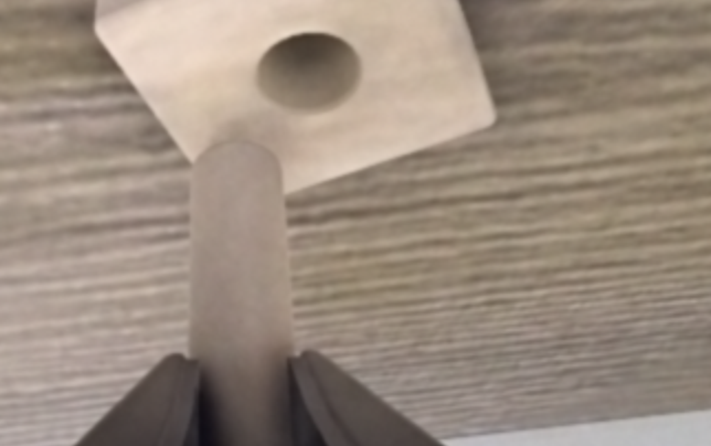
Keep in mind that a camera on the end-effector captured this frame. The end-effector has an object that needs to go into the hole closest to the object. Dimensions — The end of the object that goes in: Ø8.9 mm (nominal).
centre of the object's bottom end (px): [236, 169]
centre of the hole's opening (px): [309, 77]
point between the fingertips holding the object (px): [237, 392]
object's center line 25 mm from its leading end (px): [240, 399]
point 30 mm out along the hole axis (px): [349, 351]
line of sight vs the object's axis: 47°
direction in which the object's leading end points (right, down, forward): [-0.05, -0.73, 0.68]
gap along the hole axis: 0.32 cm
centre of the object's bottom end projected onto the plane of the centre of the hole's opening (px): [235, 146]
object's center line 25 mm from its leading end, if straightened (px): [250, 397]
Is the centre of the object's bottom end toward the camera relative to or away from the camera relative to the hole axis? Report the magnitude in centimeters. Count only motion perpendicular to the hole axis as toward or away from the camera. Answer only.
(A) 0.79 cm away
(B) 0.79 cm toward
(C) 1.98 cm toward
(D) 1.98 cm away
A
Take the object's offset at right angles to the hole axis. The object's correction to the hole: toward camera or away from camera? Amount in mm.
Toward camera, 7.9 mm.
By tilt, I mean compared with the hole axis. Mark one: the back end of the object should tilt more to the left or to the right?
right
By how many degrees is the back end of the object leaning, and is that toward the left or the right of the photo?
2°, toward the left.
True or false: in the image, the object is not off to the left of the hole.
False
